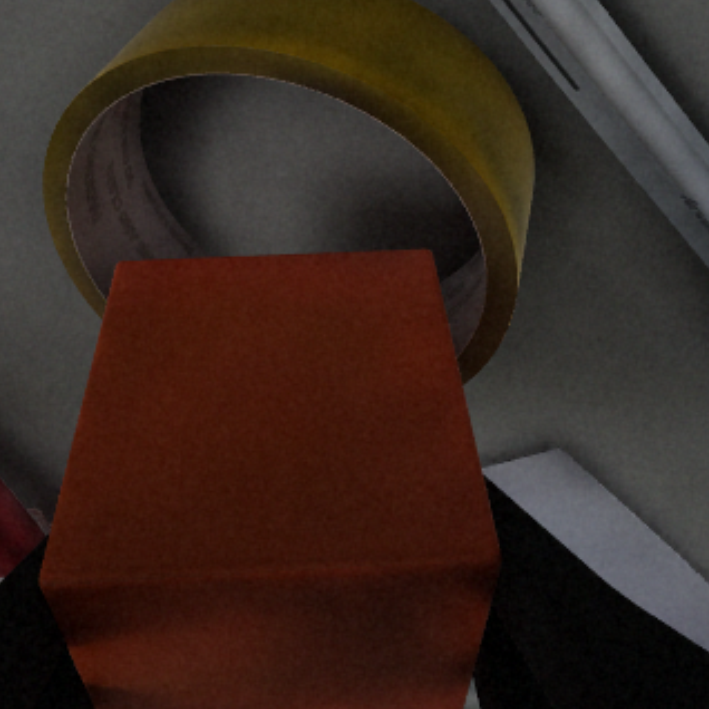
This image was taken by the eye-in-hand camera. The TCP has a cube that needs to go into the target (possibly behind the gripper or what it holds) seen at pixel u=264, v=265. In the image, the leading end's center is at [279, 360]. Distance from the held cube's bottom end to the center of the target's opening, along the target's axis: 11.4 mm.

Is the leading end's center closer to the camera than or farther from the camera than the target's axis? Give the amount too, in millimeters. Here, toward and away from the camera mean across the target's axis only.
7.8 mm farther

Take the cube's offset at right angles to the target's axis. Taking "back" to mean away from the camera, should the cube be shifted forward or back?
forward

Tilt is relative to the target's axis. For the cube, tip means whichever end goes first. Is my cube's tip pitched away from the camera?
Yes.

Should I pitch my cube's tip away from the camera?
No.

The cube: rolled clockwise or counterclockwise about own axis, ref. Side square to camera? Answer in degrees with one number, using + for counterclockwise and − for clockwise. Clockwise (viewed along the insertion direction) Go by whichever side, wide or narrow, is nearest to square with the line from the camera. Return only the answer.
1

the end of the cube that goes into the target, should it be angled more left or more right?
right

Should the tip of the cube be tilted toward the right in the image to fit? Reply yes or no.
yes

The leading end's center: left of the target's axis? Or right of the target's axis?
Right

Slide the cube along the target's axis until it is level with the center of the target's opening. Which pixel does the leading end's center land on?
[299, 314]
